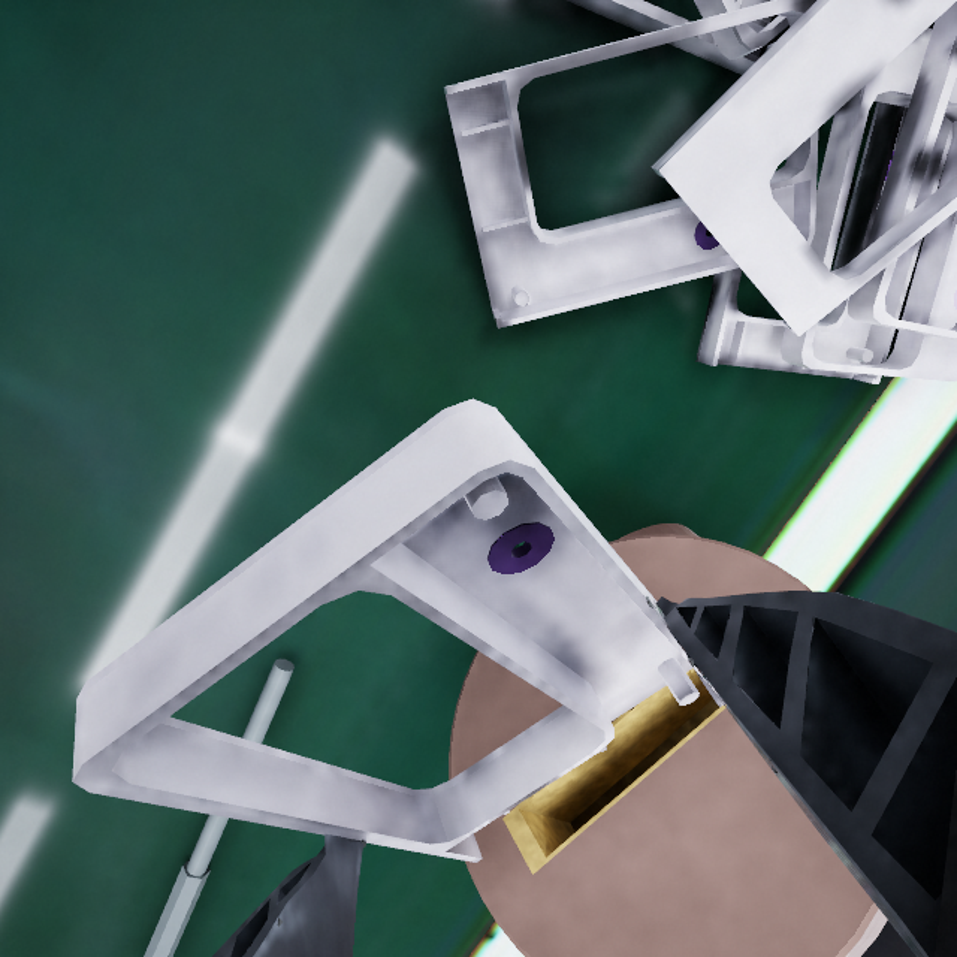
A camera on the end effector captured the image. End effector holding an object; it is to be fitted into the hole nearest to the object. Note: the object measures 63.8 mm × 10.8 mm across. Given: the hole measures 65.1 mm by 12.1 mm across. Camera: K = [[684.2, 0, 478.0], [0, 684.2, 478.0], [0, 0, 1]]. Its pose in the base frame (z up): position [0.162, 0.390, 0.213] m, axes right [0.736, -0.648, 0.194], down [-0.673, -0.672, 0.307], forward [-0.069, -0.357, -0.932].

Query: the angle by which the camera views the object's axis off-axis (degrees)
24°

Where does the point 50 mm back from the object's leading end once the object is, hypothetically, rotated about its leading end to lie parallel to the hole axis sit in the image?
[466, 703]

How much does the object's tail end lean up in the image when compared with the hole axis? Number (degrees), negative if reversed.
+1

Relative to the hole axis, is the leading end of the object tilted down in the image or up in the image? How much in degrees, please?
Down, 1°

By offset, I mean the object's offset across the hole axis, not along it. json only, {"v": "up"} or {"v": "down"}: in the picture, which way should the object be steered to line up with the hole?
{"v": "up"}

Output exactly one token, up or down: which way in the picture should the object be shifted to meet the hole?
up

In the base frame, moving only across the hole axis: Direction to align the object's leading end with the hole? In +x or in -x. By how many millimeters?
+x, 9 mm

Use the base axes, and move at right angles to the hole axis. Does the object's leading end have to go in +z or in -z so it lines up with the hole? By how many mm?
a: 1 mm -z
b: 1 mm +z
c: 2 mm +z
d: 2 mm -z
a

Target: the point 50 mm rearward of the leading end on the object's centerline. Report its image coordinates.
[469, 696]

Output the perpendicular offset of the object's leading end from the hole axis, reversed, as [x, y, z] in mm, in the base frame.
[9.1, 0.4, -0.9]

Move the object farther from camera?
No

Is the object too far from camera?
Yes

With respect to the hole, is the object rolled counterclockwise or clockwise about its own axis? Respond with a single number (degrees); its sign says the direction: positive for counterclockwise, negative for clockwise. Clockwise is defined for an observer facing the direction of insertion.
-8

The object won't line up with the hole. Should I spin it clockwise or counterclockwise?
Spin it 8° counterclockwise.

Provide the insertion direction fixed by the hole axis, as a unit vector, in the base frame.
[0.00, -0.90, -0.43]

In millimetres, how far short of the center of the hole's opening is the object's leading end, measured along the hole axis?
13 mm

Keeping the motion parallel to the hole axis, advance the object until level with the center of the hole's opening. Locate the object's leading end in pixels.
[611, 769]

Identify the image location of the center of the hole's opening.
[639, 739]

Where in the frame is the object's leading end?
[588, 759]
